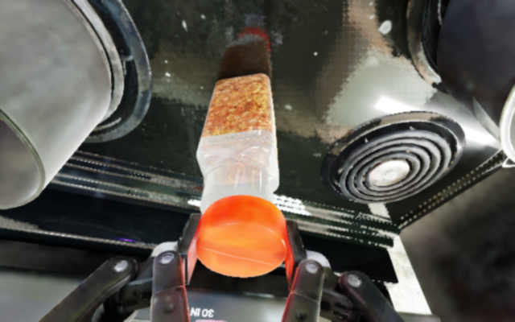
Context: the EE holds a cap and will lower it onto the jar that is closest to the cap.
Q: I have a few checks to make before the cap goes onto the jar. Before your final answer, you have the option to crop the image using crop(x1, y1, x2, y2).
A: crop(170, 110, 320, 260)
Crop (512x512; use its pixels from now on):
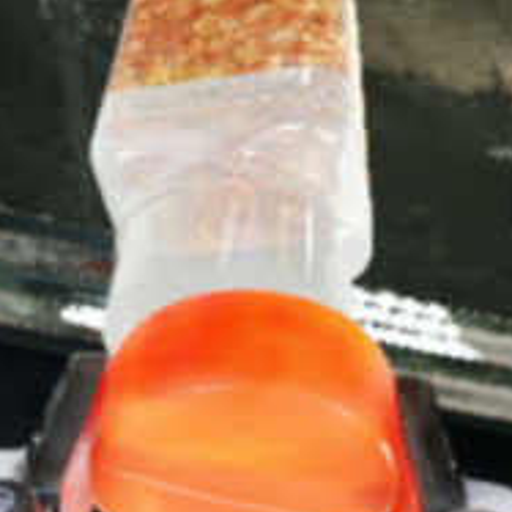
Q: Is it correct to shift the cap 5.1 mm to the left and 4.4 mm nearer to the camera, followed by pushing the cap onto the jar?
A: Not yet. Swing the cap's rear end 10 degrees further from the camera, pivoting on its leading end. Then make that move, and push it straight on.
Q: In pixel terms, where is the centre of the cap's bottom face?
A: x=251, y=390
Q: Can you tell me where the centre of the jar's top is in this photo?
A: x=228, y=342
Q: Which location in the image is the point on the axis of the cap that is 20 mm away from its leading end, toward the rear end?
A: x=244, y=481
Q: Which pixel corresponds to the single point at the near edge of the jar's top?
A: x=232, y=264
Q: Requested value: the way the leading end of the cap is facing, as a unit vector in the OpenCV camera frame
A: [0.01, -0.58, 0.82]
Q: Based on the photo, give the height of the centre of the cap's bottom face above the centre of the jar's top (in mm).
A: 7.8 mm
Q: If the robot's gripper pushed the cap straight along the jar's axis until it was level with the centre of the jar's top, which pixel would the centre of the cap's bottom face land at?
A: x=253, y=355
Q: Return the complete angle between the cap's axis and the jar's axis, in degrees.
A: 10 degrees
